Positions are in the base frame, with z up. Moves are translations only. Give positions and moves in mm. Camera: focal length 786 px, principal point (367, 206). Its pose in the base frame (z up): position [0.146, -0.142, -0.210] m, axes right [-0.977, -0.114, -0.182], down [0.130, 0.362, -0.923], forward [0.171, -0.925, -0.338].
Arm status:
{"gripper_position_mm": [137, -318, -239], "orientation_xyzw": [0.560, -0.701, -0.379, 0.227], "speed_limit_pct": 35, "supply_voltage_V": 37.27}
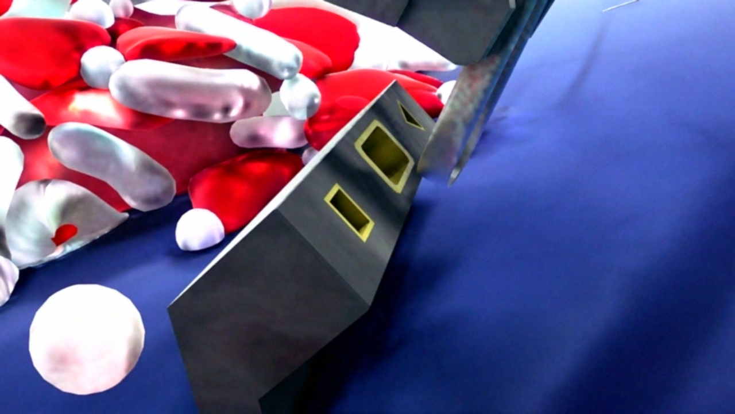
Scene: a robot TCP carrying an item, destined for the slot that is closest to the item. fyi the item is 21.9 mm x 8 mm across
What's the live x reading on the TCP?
137 mm
